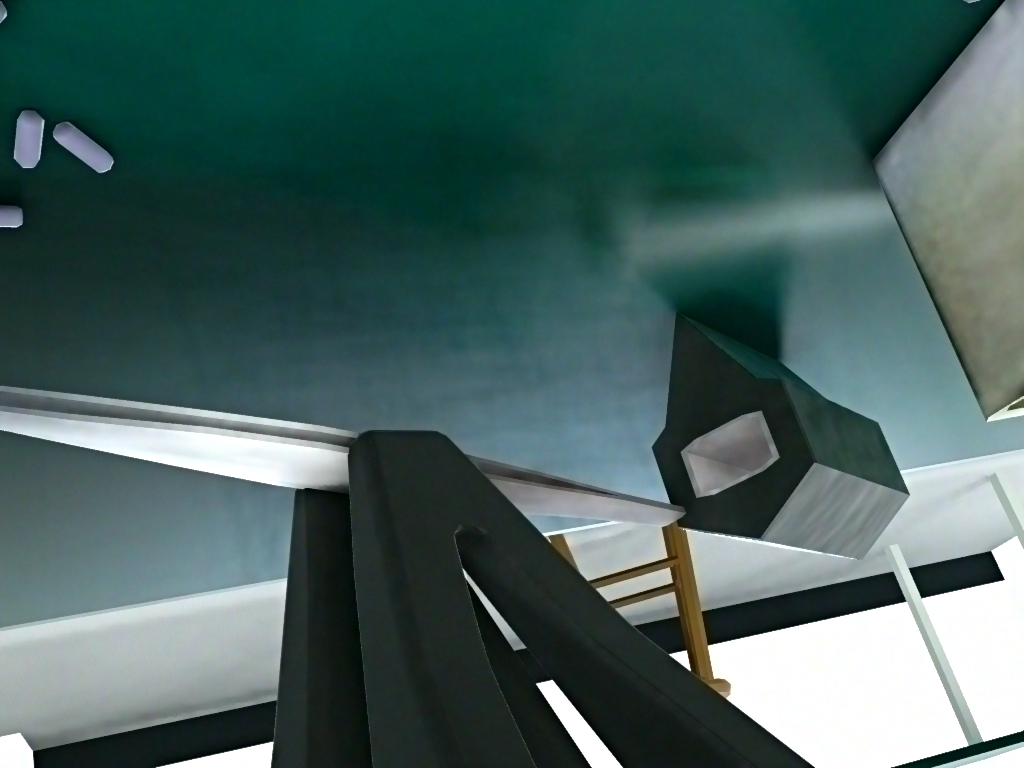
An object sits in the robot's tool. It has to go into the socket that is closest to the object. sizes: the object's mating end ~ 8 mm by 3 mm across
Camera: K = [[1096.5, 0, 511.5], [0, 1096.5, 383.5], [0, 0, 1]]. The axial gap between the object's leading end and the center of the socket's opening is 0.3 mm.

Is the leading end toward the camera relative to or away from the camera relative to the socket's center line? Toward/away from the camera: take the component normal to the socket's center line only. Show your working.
Leading end at (672, 517), socket at (728, 454)
Gap along the axis ≈ 0.3 mm
Pushed straight in, it lands at (673, 517)
Its miss has a component of 38.5 px away from the camera
Scale that way ≈ 5.49 px/mm
Offset = 38.5 / 5.49 = 7.0 mm
Answer: away

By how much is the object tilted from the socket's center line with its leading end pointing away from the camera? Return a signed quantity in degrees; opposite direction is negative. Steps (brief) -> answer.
Leading end at (672, 517)
50 mm back along its center line: (448, 480)
If it were straight, that would be at (475, 477)
The difference has a component of 26.1 px away from the camera
At about 5.78 px/mm, that's 26.1 / 5.78 = 4.5 mm
Its rear end leans asin(4.5 / 50) = 5° that way, so its leading end points toward the camera
Answer: -5

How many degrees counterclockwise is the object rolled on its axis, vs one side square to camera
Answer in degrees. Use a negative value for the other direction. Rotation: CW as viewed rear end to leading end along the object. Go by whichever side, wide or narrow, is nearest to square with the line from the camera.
33

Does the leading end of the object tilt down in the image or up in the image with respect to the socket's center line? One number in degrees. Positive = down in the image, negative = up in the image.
-2

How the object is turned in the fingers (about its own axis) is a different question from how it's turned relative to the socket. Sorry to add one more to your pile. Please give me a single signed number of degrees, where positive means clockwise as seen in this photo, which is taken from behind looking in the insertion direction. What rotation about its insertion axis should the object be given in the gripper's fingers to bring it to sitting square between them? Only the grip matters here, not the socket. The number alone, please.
-3

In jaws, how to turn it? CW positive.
-3°

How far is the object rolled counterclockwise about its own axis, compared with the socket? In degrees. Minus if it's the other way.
2

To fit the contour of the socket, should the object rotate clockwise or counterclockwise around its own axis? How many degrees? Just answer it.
clockwise, 2 deg

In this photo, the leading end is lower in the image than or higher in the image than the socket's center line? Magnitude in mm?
lower, 11.9 mm

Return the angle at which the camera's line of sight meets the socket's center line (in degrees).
29 deg

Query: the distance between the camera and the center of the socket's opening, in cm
17.9 cm

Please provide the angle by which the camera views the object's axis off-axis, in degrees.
36 deg
